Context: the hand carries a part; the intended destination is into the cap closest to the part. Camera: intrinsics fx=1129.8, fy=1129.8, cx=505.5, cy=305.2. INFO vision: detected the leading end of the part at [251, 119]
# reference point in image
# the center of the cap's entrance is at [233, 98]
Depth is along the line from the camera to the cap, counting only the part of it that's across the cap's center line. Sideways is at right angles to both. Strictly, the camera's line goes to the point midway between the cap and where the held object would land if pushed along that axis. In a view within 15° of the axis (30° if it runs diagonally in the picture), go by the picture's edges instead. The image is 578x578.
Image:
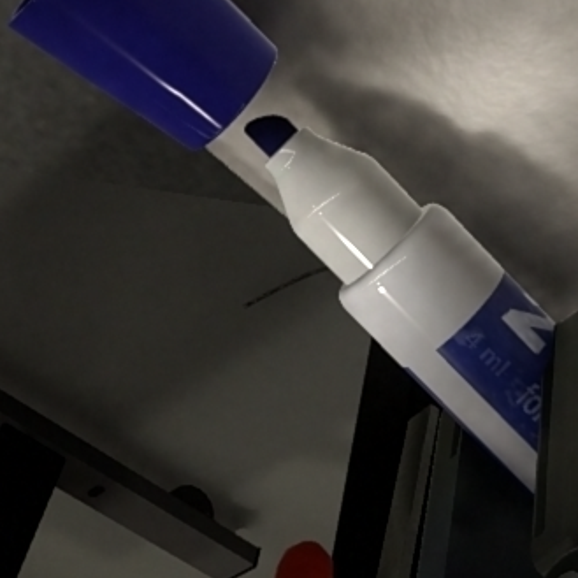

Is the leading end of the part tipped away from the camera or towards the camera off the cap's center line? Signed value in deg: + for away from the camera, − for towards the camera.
+17

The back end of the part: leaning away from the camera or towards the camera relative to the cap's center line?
towards

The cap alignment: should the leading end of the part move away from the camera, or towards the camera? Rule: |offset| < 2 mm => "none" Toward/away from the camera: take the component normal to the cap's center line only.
none

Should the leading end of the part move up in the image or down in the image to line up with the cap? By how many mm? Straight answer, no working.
up, 0.6 mm

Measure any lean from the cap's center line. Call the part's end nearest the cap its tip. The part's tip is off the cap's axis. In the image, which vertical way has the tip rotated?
Up

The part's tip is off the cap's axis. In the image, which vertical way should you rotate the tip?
Down
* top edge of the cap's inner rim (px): [270, 53]
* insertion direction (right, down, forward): [-0.67, -0.56, -0.49]
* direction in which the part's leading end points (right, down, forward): [-0.68, -0.71, -0.21]
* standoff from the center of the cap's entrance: 3.2 mm
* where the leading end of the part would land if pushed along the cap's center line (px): [230, 102]
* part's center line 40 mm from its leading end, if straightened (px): [482, 310]
